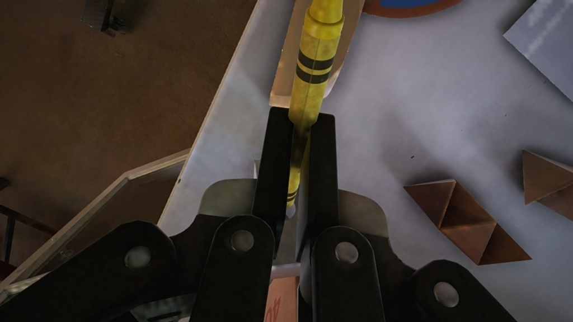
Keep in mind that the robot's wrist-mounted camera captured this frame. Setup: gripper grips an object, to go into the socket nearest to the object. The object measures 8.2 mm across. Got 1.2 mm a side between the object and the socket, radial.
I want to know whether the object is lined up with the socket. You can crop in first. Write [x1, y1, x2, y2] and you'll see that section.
[230, 150, 330, 250]
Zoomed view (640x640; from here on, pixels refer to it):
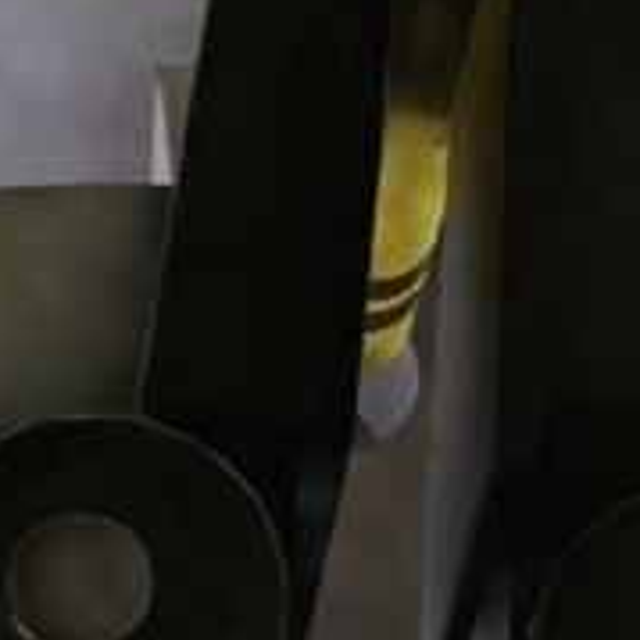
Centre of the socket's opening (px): (336, 371)
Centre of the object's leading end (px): (346, 319)
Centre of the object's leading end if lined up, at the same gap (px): (338, 365)
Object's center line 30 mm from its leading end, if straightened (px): (404, 87)
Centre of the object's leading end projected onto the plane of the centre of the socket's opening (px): (344, 326)
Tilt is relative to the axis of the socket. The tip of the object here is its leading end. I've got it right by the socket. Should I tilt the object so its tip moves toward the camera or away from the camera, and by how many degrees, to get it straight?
Tip away from the camera, 4°
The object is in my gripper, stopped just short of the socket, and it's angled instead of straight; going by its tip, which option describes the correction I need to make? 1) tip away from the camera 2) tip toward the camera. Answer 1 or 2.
1
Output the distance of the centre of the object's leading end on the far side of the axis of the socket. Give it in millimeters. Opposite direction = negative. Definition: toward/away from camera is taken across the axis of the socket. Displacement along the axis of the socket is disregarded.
+3.2
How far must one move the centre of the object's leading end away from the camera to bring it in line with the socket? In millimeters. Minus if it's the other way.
-3.2
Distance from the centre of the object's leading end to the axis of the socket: 3.2 mm
